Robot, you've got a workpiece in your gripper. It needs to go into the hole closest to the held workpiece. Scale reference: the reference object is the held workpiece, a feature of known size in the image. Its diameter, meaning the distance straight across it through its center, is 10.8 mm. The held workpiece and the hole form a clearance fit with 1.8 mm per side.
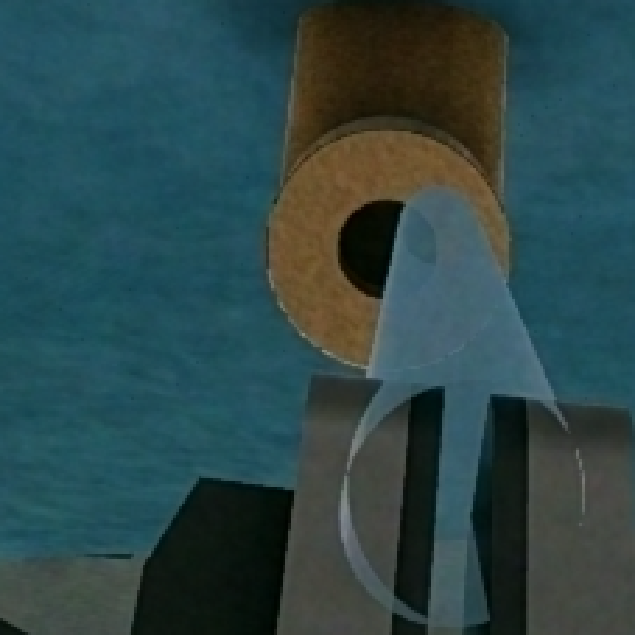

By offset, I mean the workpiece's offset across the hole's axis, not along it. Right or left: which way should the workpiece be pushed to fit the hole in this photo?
It should be pushed to the left.
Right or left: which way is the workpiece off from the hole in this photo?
It's off to the right.
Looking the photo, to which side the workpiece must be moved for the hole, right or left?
Left
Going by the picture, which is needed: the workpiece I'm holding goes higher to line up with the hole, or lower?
lower
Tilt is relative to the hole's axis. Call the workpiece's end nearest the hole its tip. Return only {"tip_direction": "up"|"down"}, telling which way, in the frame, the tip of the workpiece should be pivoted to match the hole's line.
{"tip_direction": "up"}
